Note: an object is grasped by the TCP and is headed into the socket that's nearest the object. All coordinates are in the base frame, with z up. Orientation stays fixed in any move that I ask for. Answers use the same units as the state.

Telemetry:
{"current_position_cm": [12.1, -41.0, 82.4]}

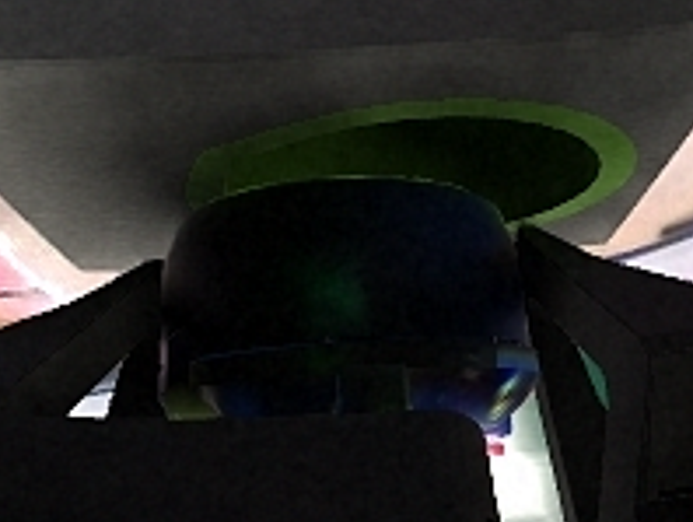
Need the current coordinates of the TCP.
[12.1, -41.0, 82.4]
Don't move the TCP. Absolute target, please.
[12.1, -41.0, 82.4]
